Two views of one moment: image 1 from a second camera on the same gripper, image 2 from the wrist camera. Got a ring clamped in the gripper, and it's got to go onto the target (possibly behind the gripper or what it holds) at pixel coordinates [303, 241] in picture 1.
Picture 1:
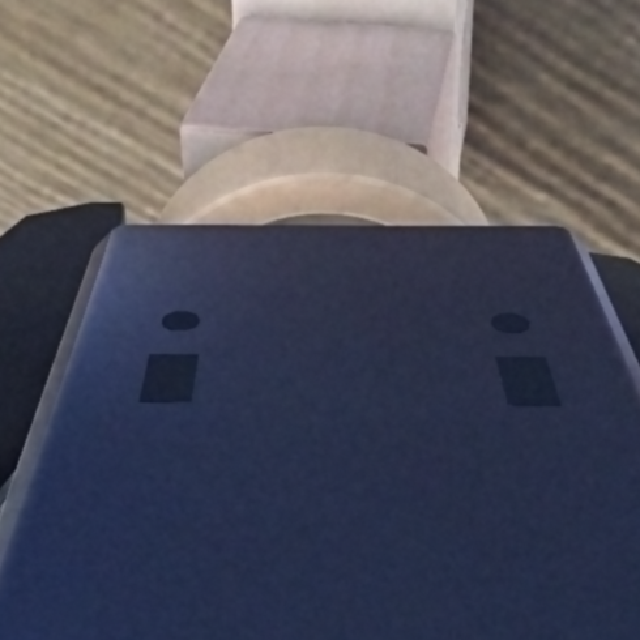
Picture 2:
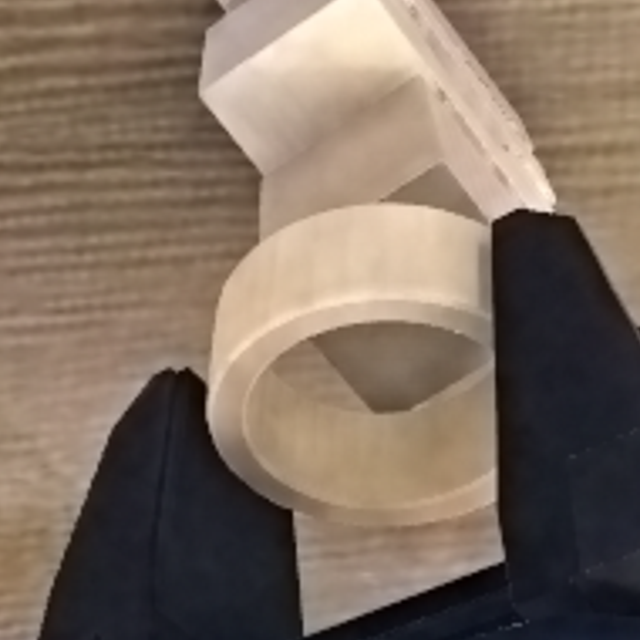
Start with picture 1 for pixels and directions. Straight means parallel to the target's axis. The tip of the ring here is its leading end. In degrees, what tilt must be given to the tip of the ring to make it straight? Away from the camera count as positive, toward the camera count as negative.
-14°

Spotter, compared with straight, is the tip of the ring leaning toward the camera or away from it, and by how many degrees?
Away from the camera, 14°

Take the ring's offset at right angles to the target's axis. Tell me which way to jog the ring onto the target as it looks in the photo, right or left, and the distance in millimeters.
Left, 4.0 millimeters

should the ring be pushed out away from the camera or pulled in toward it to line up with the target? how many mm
pulled in toward the camera, 1.8 mm

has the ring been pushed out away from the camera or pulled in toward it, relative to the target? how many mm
pushed out away from the camera, 1.8 mm

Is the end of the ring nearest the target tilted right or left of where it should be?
left

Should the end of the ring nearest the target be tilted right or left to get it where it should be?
right

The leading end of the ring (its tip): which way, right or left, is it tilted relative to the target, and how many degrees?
Left, 8°
